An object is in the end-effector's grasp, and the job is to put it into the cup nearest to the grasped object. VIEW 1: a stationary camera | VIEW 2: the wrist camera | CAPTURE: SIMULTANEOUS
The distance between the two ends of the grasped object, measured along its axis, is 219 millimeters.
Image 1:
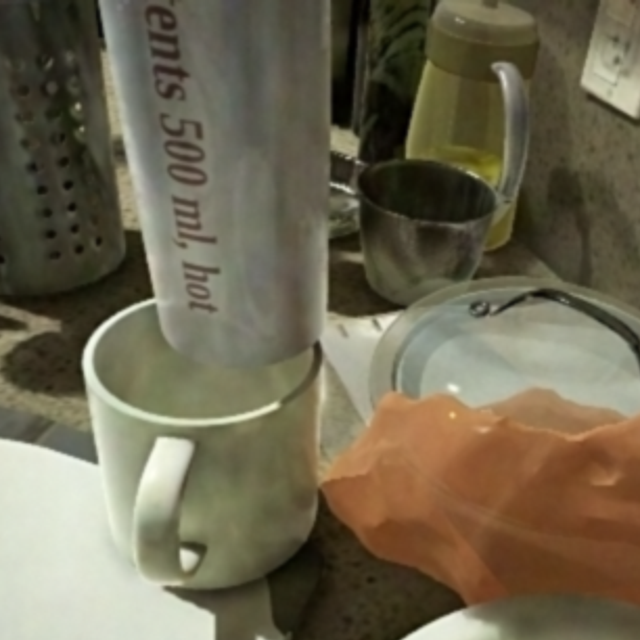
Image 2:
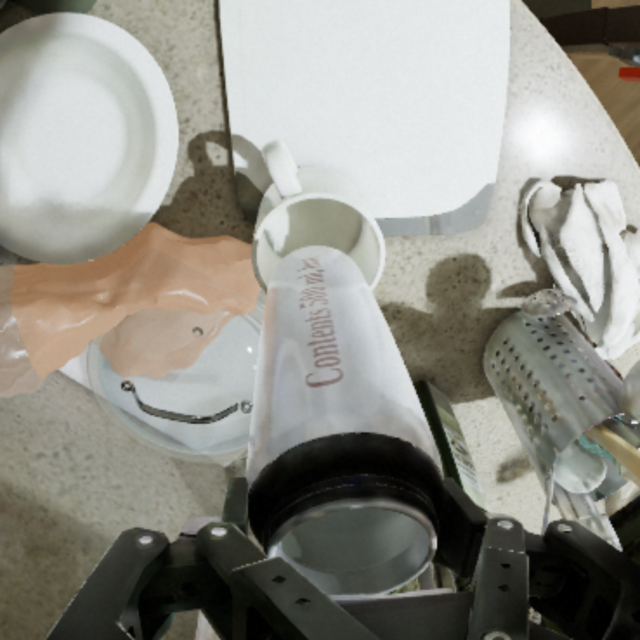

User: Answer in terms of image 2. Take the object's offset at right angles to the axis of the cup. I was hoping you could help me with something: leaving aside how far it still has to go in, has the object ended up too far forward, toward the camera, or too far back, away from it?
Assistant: back

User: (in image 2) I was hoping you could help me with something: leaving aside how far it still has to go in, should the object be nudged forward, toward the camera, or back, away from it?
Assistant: forward

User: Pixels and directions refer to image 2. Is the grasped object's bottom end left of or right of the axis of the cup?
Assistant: left

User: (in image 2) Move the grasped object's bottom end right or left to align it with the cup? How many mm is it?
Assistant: 4.8 mm right

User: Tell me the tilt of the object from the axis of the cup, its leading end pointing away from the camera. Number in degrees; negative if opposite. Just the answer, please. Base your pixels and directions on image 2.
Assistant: 4

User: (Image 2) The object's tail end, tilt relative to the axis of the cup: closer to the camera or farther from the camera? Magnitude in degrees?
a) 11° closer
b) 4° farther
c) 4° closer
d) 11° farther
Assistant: c

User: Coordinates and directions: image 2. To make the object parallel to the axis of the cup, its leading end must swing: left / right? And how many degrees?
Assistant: 1° right

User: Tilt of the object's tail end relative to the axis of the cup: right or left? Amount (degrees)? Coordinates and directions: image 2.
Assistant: 1° right
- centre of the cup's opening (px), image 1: [207, 350]
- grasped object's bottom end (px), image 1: [245, 317]
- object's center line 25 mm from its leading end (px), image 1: [241, 269]
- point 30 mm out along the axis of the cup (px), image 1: [203, 289]
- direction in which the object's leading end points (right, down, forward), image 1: [-0.14, 0.75, 0.65]
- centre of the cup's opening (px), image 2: [318, 257]
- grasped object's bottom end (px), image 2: [316, 292]
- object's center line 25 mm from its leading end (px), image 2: [318, 306]
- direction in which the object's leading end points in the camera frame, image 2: [0.04, -0.54, 0.84]
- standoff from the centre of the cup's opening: 3.3 mm
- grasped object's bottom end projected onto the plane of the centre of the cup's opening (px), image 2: [316, 290]
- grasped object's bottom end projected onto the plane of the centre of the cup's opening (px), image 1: [246, 323]

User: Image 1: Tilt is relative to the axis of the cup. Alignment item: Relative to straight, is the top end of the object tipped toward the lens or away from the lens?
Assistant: The top end is tipped 3° toward the lens.

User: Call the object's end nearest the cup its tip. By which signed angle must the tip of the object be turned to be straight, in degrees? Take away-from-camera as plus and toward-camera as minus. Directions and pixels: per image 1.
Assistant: -3°
